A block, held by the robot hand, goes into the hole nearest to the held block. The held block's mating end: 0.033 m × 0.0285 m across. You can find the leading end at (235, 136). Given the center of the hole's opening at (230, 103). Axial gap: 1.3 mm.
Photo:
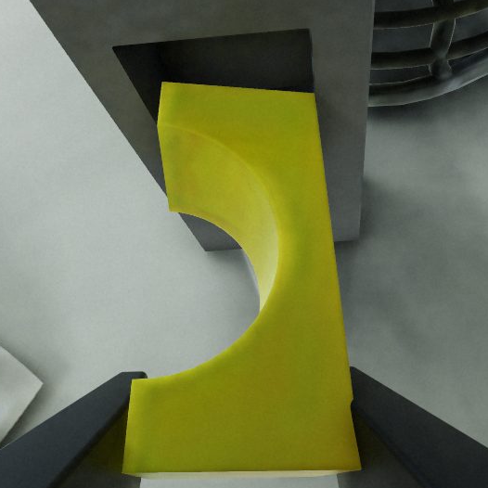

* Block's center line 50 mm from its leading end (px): (236, 391)
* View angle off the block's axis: 53°
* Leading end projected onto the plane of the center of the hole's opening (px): (235, 131)
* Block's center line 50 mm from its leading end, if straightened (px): (236, 394)
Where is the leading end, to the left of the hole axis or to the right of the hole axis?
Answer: Right
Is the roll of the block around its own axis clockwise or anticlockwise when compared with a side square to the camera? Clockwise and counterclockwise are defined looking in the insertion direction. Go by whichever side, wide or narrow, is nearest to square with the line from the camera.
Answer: Clockwise
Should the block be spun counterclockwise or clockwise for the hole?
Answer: Counterclockwise
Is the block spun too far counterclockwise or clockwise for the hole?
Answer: Clockwise
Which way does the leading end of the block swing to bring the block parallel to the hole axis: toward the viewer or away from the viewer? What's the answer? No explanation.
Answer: Toward
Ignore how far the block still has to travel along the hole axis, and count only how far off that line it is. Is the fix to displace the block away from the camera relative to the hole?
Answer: No
